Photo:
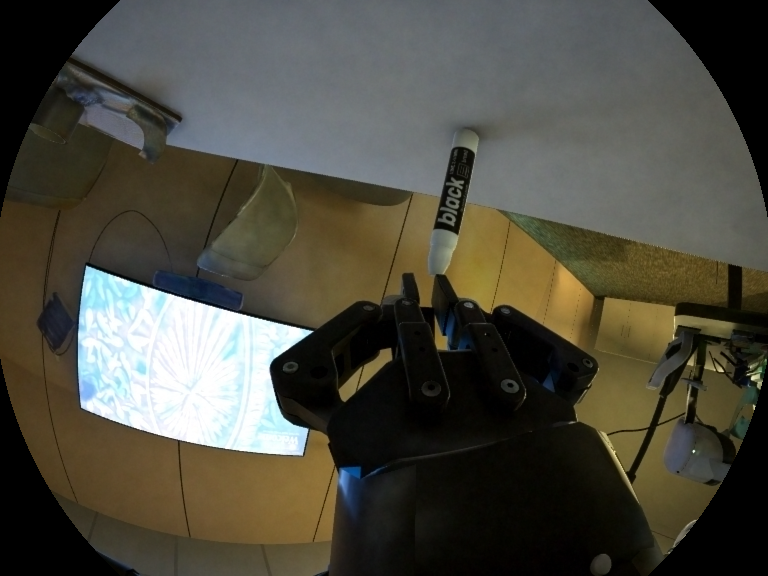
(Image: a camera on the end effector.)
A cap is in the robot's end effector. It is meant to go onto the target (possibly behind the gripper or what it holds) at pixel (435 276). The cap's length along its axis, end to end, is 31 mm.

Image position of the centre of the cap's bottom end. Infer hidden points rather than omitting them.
(422, 306)
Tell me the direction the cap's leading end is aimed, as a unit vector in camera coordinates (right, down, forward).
[0.06, -1.00, 0.04]
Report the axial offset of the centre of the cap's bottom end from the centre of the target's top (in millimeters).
21 mm
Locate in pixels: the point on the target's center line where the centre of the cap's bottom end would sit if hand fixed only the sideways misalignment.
(426, 308)
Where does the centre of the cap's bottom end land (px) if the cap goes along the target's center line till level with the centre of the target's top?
(430, 274)
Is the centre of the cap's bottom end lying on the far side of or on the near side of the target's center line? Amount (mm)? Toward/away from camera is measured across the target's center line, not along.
Hard to tell from this view: somewhere between 9 mm to the near side and 10 mm to the far side. A closer look or another angle would help.
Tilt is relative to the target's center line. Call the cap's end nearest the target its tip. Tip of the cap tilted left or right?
Left
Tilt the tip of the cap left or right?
Right
